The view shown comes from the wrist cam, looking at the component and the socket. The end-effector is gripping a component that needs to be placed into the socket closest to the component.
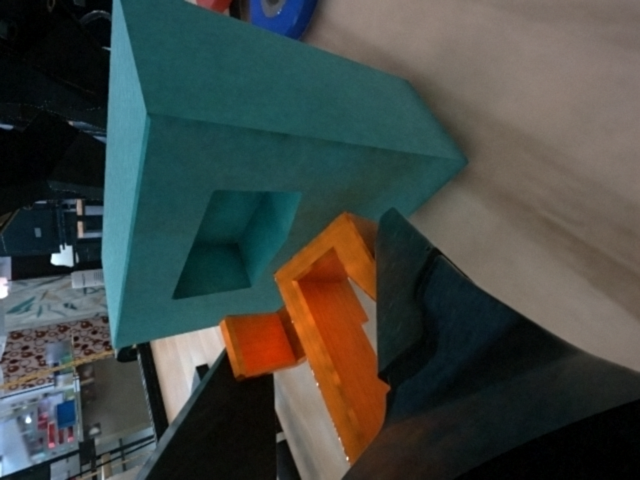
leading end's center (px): x=303, y=275
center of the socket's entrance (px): x=237, y=252
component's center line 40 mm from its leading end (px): x=369, y=423
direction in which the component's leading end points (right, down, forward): [-0.40, -0.80, 0.44]
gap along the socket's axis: 13.7 mm
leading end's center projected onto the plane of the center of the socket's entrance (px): x=287, y=235
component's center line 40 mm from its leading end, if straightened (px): x=363, y=425
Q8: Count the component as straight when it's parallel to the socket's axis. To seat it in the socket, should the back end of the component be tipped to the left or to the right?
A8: left
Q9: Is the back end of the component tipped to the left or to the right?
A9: right
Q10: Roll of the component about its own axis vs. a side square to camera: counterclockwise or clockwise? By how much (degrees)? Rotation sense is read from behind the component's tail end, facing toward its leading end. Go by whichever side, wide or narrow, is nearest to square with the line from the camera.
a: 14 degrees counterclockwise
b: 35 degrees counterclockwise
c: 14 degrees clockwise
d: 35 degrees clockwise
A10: b
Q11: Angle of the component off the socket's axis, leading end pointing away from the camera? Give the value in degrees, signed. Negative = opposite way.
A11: +3
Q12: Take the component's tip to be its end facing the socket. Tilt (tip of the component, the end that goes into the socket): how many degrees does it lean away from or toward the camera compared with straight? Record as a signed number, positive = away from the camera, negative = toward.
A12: 3°
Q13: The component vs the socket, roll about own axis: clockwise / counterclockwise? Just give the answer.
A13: clockwise
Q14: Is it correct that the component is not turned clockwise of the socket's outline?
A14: No
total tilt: 3 degrees
